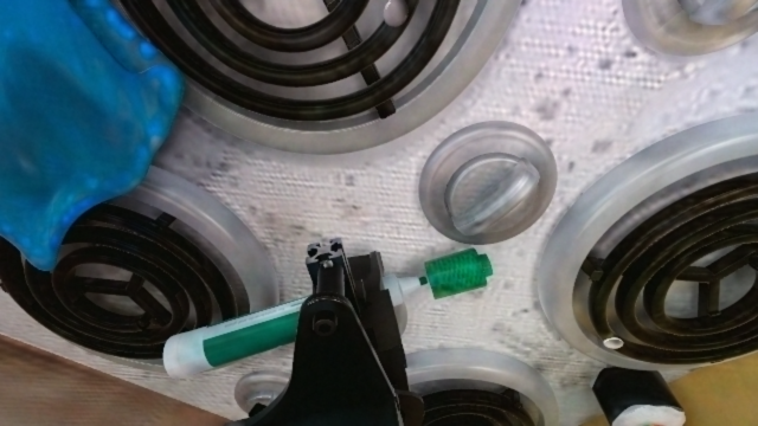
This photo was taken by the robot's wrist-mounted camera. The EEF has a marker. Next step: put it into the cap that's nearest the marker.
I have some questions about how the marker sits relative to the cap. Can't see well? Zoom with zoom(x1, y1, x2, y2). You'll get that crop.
zoom(350, 220, 470, 340)
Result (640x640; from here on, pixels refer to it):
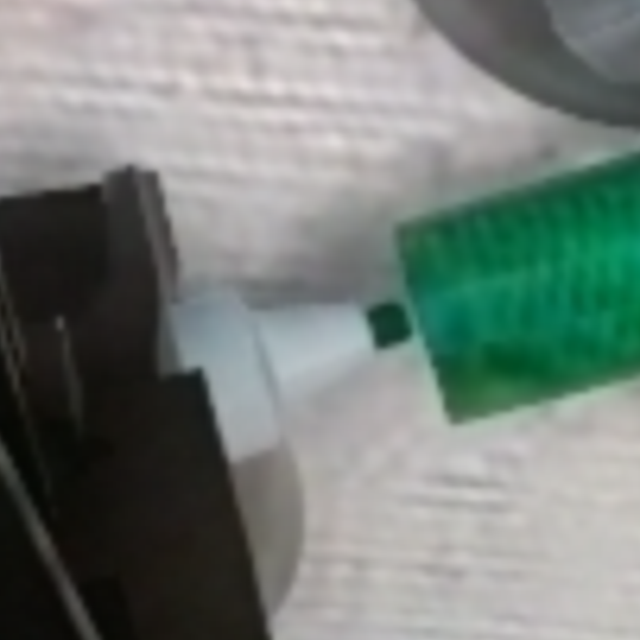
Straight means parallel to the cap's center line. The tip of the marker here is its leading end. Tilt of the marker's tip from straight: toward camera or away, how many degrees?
Away, 11°
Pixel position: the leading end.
(406,319)
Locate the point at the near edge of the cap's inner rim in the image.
(419,324)
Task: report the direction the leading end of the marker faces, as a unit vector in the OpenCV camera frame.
[0.96, -0.27, 0.10]
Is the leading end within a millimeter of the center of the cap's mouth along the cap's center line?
Yes
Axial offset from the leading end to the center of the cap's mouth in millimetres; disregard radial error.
0.9 mm
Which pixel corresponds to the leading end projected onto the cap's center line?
(408,327)
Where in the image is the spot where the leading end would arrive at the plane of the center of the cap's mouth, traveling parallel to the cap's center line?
(417,316)
